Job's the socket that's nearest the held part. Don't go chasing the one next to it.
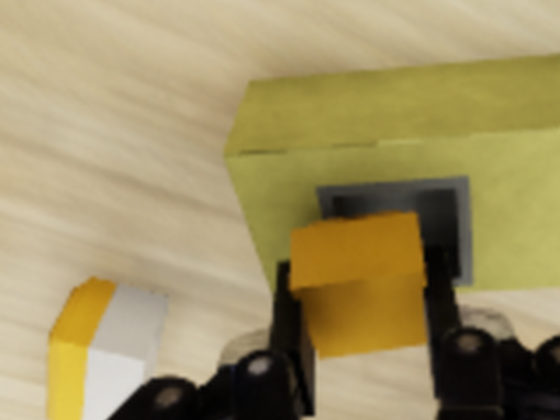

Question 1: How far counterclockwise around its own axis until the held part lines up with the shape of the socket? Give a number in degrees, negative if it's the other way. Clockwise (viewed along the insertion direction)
-1
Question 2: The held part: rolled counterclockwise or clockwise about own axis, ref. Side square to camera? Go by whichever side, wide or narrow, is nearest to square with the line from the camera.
counterclockwise
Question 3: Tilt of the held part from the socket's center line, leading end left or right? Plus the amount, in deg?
7° left
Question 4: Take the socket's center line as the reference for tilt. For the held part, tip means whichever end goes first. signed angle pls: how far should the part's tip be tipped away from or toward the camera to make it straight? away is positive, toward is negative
+6°
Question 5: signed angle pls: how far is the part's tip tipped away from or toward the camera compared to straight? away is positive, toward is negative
-6°
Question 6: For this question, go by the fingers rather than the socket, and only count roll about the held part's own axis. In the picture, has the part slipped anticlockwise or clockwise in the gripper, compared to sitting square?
anticlockwise
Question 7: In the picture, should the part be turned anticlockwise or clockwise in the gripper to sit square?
clockwise
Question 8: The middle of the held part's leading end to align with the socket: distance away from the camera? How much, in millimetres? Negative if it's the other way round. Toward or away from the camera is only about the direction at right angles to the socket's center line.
-1.4
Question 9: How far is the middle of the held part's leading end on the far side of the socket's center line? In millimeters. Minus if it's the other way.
1.4
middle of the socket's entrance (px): x=399, y=239
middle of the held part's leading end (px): x=363, y=248
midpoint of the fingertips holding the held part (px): x=365, y=278
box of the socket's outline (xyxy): [331, 187, 461, 284]
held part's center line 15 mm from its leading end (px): x=365, y=291
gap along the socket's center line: 2.9 mm
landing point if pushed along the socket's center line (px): x=363, y=241
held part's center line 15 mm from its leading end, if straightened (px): x=359, y=287
